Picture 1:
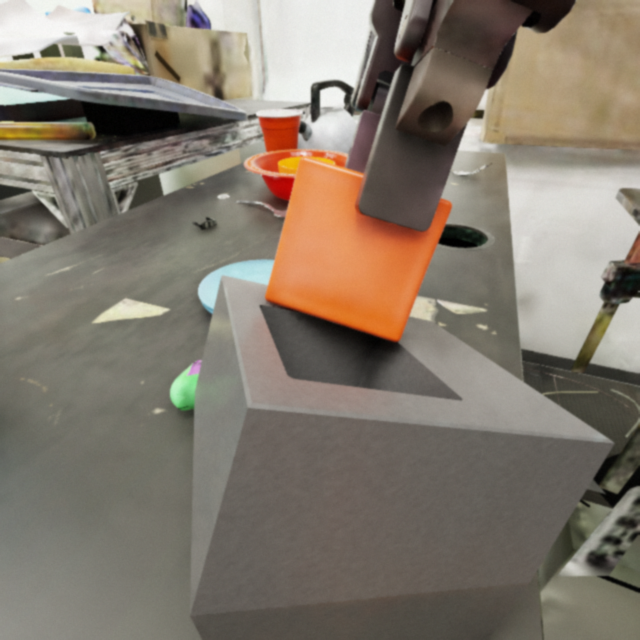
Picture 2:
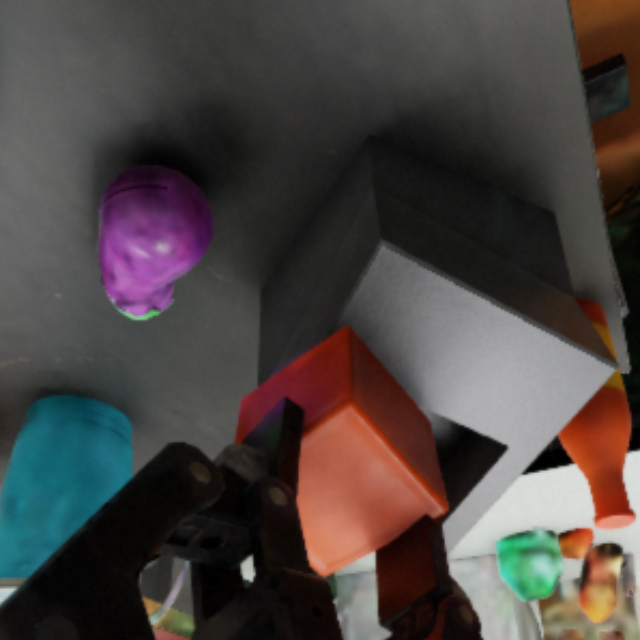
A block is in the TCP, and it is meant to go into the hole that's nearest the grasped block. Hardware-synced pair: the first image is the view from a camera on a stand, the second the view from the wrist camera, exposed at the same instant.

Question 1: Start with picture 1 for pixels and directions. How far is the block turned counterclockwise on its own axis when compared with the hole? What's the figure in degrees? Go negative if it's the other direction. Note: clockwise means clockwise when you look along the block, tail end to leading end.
-24

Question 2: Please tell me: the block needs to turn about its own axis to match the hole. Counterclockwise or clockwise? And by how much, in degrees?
24° counterclockwise

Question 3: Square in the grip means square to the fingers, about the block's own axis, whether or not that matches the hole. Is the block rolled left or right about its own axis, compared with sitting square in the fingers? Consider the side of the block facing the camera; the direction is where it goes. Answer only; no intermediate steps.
Left

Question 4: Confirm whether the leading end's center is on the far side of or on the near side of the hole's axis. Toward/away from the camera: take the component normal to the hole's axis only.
Far side

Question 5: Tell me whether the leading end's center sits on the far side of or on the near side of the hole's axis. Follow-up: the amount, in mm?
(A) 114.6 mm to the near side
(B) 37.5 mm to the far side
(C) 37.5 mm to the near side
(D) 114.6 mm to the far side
B

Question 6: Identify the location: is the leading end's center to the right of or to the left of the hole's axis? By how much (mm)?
8.0 mm left

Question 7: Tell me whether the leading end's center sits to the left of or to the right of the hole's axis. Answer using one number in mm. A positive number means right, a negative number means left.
-8.0
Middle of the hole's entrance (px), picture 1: [348, 346]
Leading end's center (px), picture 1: [335, 307]
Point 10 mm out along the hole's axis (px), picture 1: [360, 314]
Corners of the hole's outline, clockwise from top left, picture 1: [257, 303], [383, 329], [465, 401], [288, 378]
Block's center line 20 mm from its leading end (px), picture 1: [352, 256]
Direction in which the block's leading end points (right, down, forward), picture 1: [-0.28, 0.92, 0.27]
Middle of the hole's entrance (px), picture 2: [416, 468]
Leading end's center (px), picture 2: [336, 410]
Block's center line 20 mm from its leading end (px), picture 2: [335, 446]
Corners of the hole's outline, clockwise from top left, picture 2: [393, 392], [510, 446], [436, 532], [327, 488]
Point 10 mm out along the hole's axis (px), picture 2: [419, 486]
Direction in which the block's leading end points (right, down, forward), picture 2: [0.02, -0.63, 0.78]
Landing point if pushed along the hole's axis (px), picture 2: [336, 409]
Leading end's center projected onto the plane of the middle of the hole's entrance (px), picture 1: [335, 309]

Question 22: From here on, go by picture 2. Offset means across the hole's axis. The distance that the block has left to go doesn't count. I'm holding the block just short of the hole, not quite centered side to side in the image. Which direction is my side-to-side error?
Leftward.

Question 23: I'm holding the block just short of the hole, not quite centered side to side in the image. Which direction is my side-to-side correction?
Rightward.
